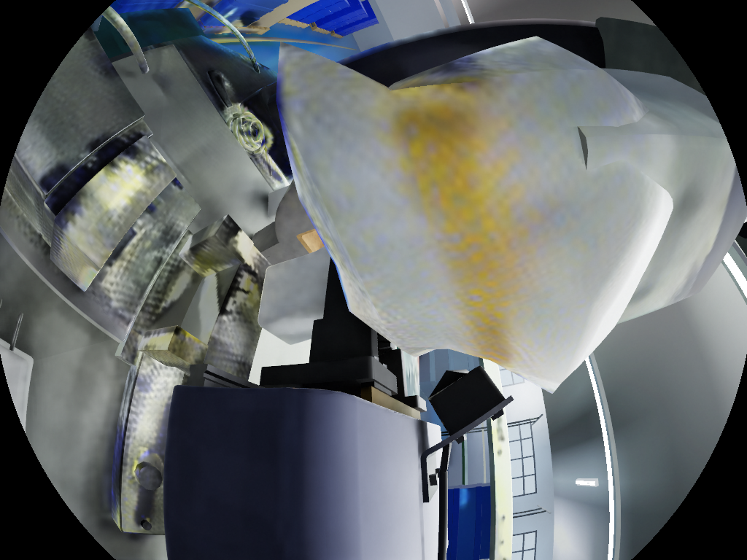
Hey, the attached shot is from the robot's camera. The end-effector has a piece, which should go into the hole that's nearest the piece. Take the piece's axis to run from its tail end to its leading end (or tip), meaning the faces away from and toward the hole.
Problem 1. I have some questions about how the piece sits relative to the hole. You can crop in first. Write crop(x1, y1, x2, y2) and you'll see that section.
crop(240, 120, 510, 390)
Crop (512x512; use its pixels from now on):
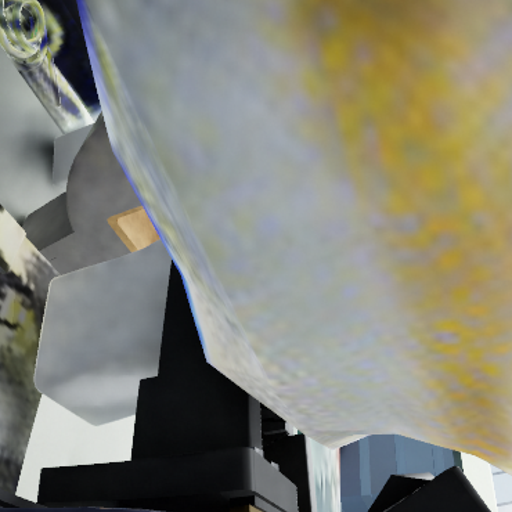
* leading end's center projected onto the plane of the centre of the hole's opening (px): [172, 211]
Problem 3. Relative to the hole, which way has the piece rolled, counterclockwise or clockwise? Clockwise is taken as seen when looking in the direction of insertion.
clockwise
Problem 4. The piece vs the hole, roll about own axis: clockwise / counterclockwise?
clockwise
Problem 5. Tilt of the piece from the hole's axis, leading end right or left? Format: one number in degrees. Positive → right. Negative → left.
-9
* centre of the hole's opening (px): [209, 227]
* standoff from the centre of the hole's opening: 30.6 mm
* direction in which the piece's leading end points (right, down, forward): [-0.10, -0.79, 0.60]
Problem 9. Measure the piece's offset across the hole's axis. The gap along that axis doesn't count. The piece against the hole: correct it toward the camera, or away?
away
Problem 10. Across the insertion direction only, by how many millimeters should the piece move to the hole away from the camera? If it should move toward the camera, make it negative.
+4.0 mm
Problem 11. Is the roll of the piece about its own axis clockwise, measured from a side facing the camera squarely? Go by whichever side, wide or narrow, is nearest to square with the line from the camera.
no
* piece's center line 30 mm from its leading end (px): [155, 354]
